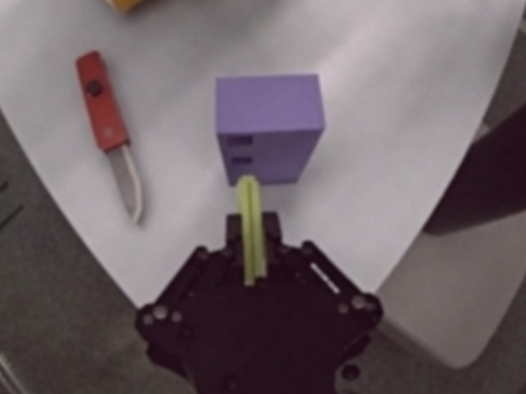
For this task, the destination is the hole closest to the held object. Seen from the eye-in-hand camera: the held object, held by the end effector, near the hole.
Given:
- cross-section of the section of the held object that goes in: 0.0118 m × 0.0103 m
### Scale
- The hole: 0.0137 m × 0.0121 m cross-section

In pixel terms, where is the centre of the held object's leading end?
[246, 177]
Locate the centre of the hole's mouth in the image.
[241, 160]
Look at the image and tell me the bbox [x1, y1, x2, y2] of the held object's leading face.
[238, 175, 255, 179]
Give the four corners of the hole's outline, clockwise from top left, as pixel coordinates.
[229, 157], [252, 156], [252, 163], [230, 164]
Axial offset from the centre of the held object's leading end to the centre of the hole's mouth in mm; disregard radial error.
10 mm
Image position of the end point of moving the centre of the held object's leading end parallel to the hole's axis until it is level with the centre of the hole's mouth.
[246, 159]
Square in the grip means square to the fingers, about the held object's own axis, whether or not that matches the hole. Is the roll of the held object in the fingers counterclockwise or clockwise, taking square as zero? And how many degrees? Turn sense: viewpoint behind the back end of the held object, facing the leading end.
Can't tell exactly from this view: somewhere between 29° clockwise and 1° counterclockwise. I'd look again from closer, or from another side.
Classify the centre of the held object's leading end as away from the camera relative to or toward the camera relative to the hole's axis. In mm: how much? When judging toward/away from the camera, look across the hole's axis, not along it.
Hard to tell from this view: probably between 11 mm toward and 1 mm away. A closer look or another angle would help.
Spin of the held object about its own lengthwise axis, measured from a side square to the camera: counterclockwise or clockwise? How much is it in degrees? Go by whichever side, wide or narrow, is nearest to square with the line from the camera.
Unclear from this view: somewhere between 35° clockwise and 4° clockwise. A closer look or another angle would help.
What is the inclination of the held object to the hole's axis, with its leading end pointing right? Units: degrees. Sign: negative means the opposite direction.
-1
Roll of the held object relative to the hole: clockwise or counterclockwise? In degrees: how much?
Hard to tell from this view: probably between 26° clockwise and 4° counterclockwise. I'd look again from closer, or from another side.
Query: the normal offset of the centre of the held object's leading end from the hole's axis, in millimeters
3
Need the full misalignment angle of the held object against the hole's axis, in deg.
2
